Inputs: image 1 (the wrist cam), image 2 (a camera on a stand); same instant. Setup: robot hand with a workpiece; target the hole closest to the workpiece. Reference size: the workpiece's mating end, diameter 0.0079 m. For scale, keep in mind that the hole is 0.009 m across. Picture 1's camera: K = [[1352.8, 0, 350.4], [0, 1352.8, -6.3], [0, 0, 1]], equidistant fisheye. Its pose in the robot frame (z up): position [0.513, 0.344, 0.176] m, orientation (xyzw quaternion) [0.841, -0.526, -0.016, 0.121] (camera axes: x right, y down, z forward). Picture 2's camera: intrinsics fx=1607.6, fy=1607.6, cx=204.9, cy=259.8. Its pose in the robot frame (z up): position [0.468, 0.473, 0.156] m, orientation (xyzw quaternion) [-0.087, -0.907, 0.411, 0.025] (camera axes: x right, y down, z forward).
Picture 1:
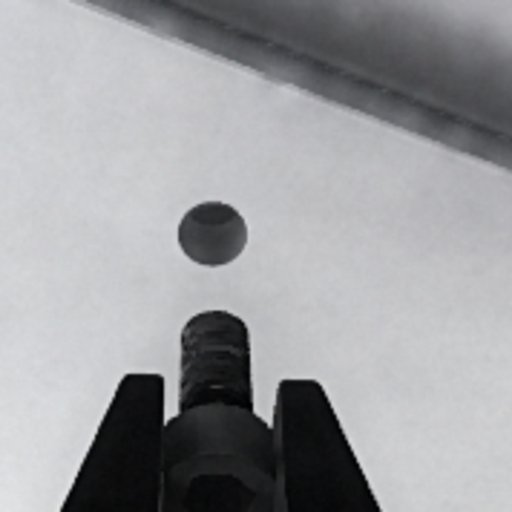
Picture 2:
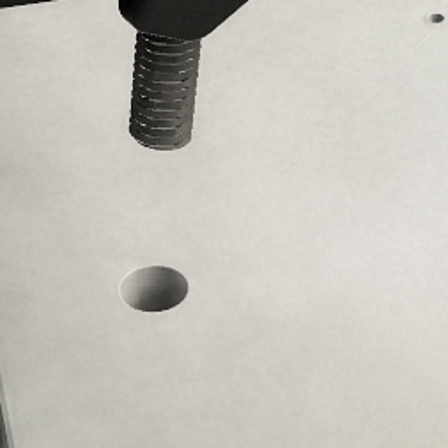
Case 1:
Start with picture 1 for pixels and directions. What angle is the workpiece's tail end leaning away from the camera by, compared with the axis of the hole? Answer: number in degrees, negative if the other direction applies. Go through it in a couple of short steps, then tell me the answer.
If it were straight, the workpiece would be seen about 27° from end-on
It's seen about 35° from end-on
Its tail end leans 35 - 27 = 8° away from the camera, so its leading end points towards the camera
Answer: 8
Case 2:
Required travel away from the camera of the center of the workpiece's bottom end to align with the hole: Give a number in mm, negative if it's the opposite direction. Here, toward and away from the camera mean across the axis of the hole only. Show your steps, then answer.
Picture 1: leading end at (214, 335), hole at (213, 234)
Picture 2: leading end at (160, 134), hole at (153, 287)
Let g be the gap along the axis, d the offset away from picture 1's camera, and s the offset to the right in picture 1
s ≈ 0.0 mm
In picture 1 it looks 11.7 mm out along the axis: 0.39 g + 0.92 d = 11.7
In picture 2 it looks 19.1 mm out along the axis: 0.74 g + 0.36 d + 0.57 s = 19.1
Solving: g = 24.7 mm, d = 2.2 mm
Answer: -2.2
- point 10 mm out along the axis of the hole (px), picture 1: (213, 265)
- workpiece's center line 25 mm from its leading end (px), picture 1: (217, 478)
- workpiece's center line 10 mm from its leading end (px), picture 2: (166, 64)
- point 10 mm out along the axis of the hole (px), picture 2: (150, 231)
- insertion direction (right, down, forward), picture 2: [0.03, 0.75, 0.66]
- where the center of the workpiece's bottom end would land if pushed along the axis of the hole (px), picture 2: (168, 280)
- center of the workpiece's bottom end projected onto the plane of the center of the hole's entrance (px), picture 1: (213, 250)
